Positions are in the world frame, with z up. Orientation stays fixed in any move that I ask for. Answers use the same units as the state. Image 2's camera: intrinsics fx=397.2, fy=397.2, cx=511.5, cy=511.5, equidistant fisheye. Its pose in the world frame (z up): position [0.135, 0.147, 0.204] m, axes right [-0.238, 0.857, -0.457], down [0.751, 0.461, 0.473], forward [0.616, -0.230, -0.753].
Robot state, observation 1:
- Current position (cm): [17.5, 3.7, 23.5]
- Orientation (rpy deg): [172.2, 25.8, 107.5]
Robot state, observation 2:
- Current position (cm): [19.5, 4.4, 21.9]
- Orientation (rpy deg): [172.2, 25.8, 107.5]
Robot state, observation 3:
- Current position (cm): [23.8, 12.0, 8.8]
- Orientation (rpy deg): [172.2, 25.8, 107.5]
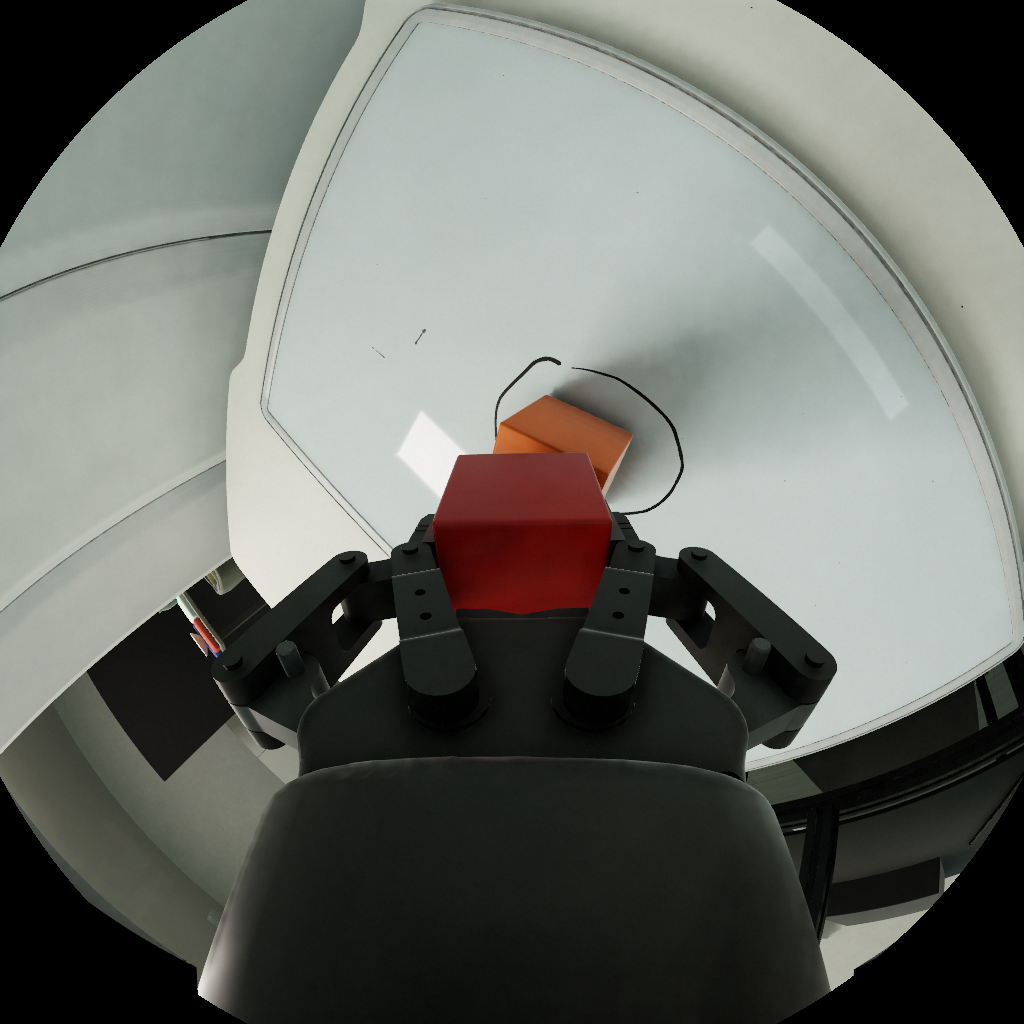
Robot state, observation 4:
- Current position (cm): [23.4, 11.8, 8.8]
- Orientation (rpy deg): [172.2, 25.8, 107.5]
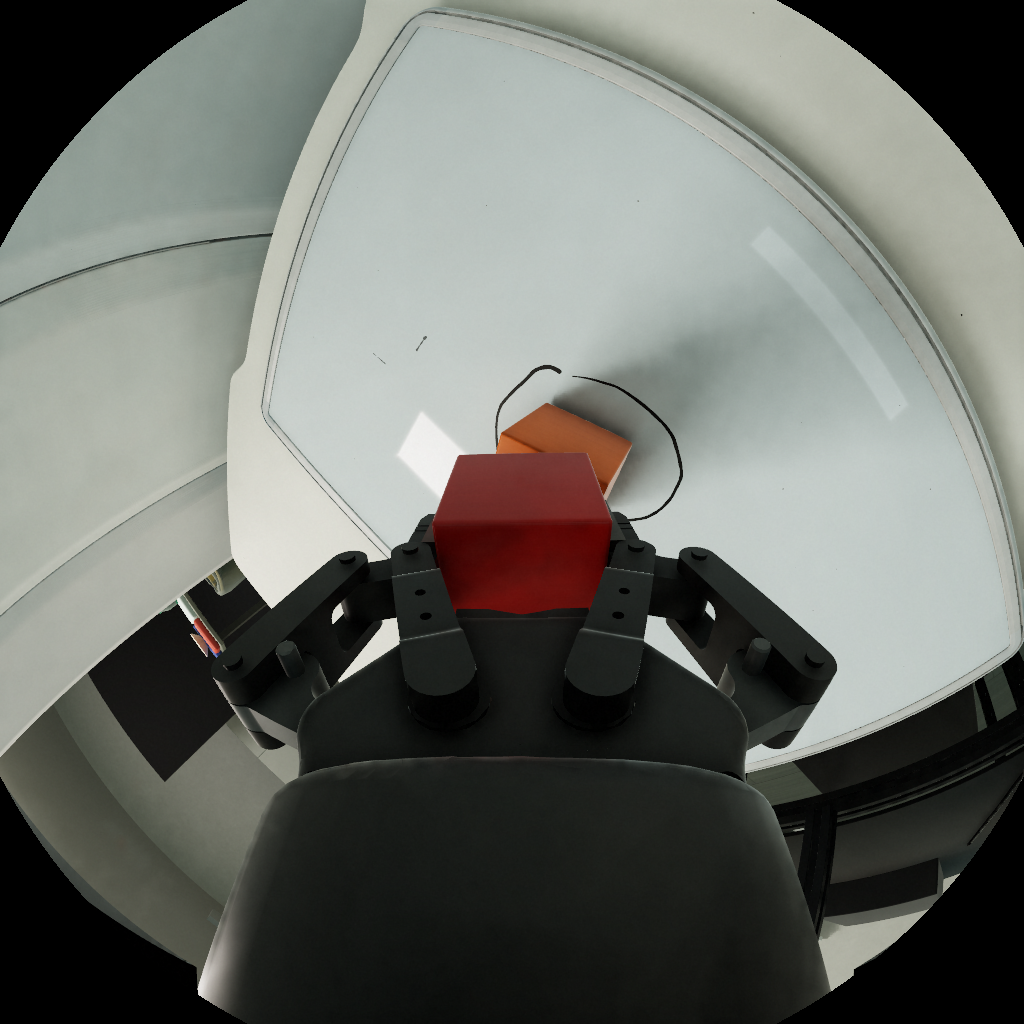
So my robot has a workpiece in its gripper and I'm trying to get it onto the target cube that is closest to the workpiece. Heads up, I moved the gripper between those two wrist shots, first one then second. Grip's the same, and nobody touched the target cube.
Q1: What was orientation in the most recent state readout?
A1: [172.2, 25.8, 107.5]
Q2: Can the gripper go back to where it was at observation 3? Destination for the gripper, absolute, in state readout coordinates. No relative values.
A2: [23.8, 12.0, 8.8]
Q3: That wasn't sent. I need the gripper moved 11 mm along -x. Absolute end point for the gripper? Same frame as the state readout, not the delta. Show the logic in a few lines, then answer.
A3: Now at [23.4, 11.8, 8.8]
Move by [-1.1, 0.0, 0.0]
x: 23.4 - 1.1 = 22.3
y: 11.8 + 0.0 = 11.8
z: 8.8 + 0.0 = 8.8
Answer: [22.3, 11.8, 8.8]
